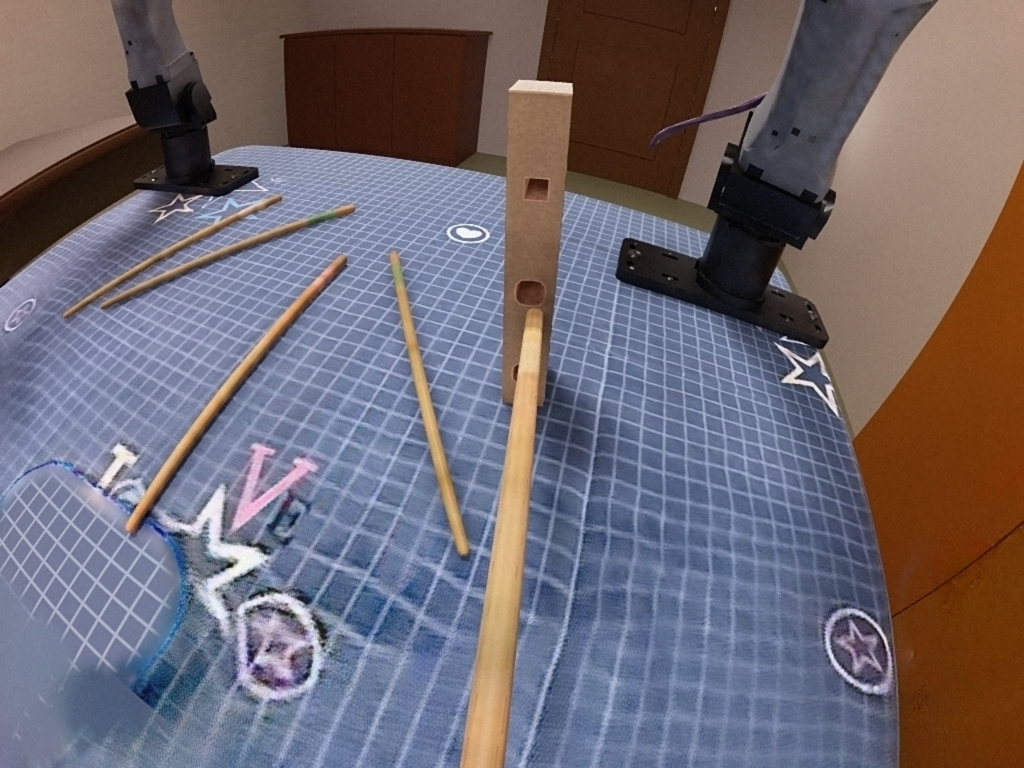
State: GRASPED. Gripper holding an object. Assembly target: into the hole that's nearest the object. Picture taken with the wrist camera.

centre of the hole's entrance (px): [530, 293]
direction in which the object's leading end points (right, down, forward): [0.09, -0.53, 0.84]
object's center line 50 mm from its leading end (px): [528, 376]
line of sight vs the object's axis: 23.5°
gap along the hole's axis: 16.2 mm

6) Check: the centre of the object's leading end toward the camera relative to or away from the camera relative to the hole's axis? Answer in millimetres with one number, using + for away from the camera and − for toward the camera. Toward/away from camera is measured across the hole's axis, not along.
-0.5
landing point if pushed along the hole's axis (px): [537, 293]
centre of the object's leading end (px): [535, 314]

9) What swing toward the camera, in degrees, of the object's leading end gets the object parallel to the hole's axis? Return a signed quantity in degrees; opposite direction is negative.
11.5
